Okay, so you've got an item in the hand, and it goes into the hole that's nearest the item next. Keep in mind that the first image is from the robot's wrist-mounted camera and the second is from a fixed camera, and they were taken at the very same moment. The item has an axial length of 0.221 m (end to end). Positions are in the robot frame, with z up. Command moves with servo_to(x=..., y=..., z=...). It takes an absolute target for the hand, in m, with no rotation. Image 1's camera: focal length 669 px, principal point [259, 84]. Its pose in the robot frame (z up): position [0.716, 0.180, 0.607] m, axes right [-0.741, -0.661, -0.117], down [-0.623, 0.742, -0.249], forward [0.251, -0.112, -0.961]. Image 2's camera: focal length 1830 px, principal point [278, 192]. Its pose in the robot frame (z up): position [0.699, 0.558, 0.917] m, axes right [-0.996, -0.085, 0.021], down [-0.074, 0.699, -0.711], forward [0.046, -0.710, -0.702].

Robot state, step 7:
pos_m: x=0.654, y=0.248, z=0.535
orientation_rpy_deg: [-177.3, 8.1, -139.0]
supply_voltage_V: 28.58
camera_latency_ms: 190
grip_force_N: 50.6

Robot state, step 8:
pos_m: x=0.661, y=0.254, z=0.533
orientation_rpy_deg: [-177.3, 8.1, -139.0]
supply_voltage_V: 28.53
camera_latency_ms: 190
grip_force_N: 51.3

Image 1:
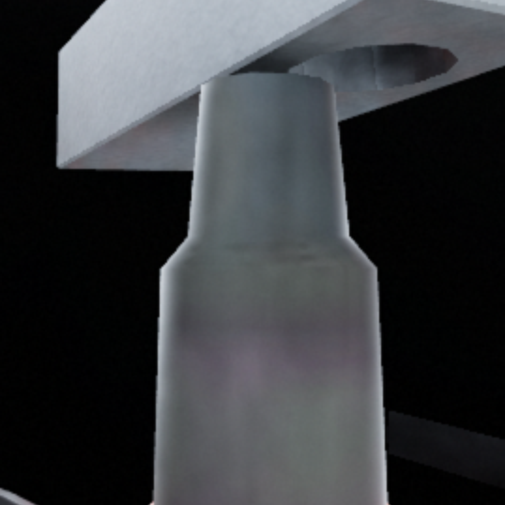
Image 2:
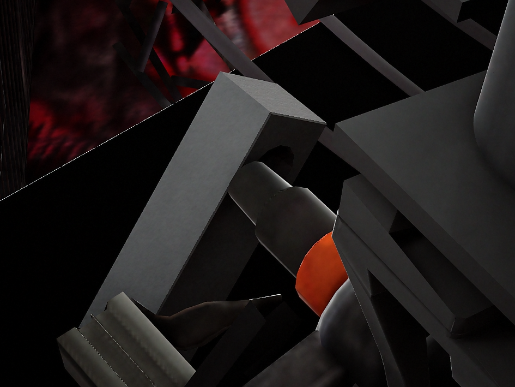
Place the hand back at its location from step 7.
servo_to(x=0.654, y=0.248, z=0.535)
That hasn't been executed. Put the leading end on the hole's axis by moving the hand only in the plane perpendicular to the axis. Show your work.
Now at x=0.661, y=0.254, z=0.533
Move by x=-0.008, y=-0.008, z=-0.005
x: 0.661 - 0.008 = 0.653
y: 0.254 - 0.008 = 0.246
z: 0.533 - 0.005 = 0.528
Answer: servo_to(x=0.653, y=0.246, z=0.528)
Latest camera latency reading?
190 ms
